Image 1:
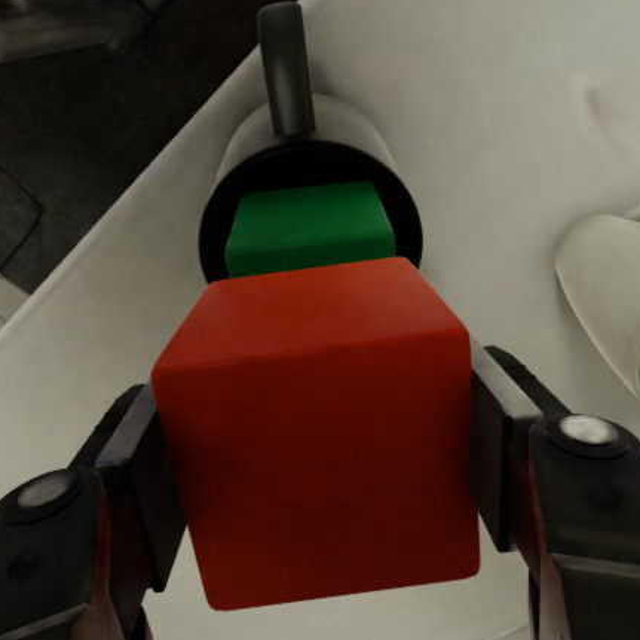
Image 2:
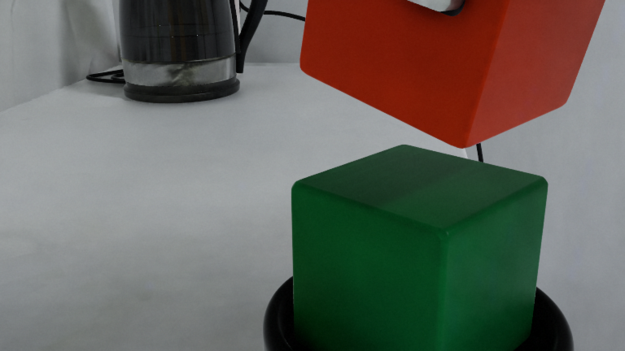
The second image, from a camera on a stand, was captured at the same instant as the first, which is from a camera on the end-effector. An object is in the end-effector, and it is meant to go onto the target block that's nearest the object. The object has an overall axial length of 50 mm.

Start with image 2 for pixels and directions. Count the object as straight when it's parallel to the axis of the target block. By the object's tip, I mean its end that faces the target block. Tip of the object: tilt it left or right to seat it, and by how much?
Right by 11°
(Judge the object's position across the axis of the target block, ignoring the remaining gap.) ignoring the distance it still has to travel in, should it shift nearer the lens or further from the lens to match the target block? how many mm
further from the lens, 1.8 mm
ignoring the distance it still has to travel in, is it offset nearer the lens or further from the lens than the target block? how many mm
nearer the lens, 1.8 mm
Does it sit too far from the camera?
No.
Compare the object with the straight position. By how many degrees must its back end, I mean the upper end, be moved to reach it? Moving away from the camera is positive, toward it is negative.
+8°
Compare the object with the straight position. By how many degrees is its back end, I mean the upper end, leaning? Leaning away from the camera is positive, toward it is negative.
-8°
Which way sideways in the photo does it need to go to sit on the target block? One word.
left
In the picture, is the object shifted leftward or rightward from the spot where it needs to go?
It's shifted rightward.
